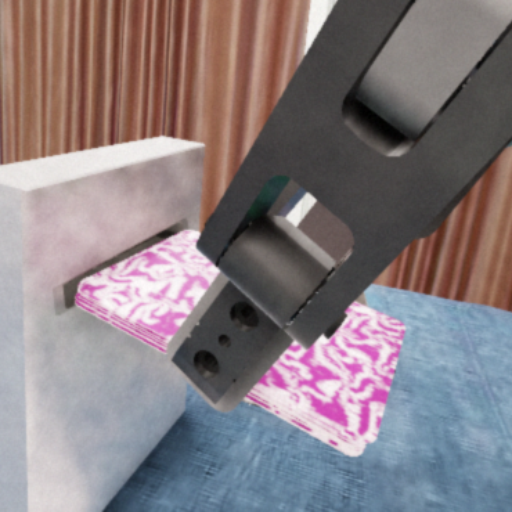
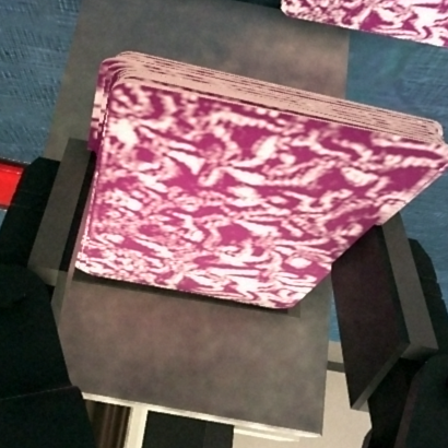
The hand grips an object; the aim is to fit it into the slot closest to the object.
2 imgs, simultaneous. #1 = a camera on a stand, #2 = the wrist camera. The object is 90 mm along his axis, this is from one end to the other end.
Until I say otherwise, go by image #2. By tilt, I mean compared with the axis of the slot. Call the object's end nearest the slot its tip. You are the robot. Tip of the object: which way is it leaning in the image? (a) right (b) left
b
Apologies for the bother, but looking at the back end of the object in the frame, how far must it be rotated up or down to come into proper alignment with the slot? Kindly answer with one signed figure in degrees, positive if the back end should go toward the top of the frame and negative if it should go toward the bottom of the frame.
-8°
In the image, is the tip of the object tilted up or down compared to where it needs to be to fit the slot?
down
